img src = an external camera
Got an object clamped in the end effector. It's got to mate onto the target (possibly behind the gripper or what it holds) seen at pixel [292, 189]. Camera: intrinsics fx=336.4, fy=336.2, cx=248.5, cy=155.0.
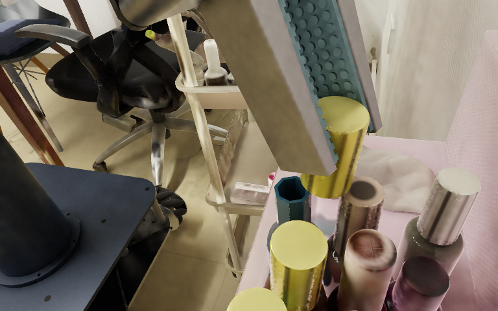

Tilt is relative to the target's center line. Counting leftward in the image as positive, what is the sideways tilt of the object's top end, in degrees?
-5.0°
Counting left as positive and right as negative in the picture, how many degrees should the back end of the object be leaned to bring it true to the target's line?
5.0°
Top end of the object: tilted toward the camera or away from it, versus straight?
Toward
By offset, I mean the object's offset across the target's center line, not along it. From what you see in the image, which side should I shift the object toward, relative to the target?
The left
